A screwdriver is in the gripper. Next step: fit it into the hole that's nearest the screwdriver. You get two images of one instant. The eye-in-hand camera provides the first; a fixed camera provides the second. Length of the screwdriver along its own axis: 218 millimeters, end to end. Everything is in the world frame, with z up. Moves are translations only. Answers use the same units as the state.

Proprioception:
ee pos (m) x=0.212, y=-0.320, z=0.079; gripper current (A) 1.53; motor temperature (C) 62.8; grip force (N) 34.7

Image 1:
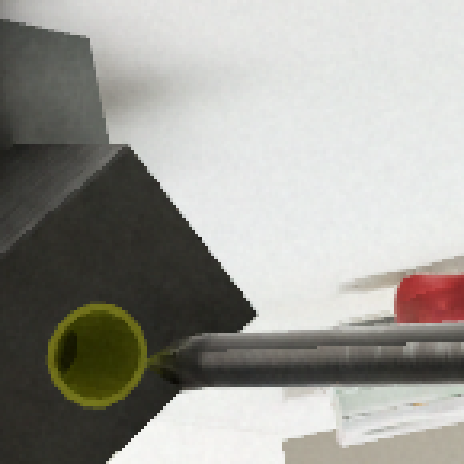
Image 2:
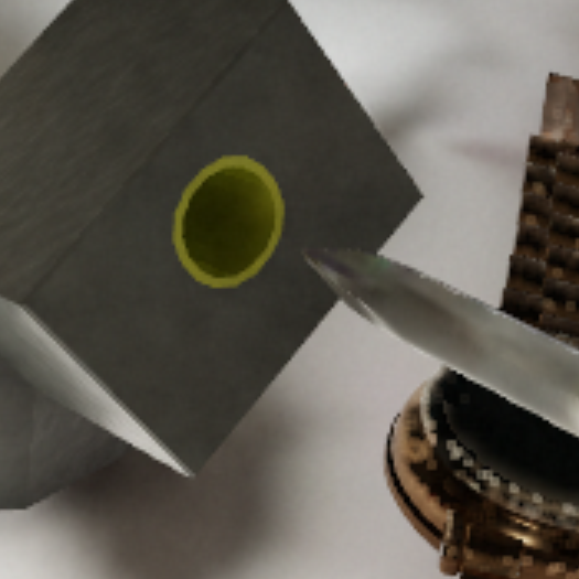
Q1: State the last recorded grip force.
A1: 34.7 N

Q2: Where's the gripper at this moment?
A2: x=0.212, y=-0.320, z=0.079

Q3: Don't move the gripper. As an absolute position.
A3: x=0.212, y=-0.320, z=0.079
